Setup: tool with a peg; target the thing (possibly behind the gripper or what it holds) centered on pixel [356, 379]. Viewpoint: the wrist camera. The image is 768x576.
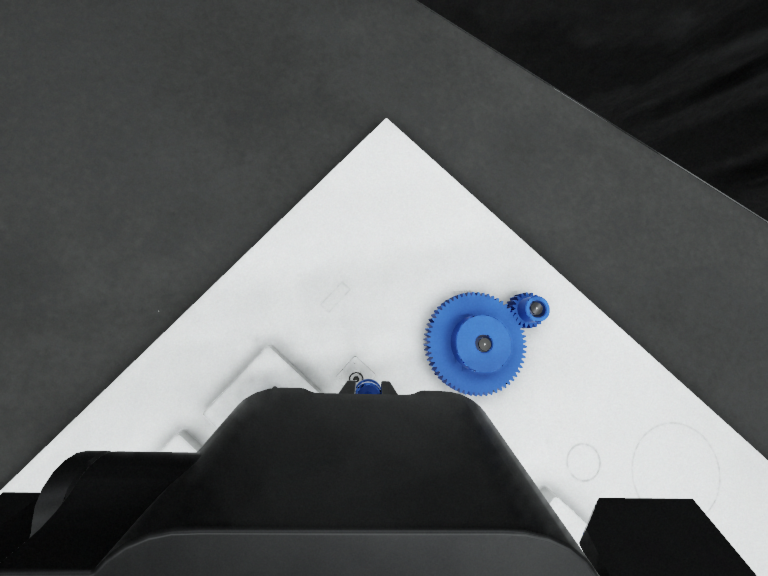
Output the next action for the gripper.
Tilt the peg's rear end 3° to the right, pivoting on its leading end. Shift the peg 5.9 mm to the left and 4.7 mm toward the top of the picture. Then guide it straight on.
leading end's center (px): (368, 392)
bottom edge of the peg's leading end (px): (368, 407)
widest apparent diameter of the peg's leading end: 29 px
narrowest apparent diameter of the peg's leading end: 28 px
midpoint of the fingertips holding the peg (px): (365, 389)
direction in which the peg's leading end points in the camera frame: [-0.04, 0.17, 0.99]
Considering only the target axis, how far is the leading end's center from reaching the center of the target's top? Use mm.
Hard to tell when looking along the axis: probably 12 to 33 mm. A side view would settle it.
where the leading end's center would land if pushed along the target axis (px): (366, 388)
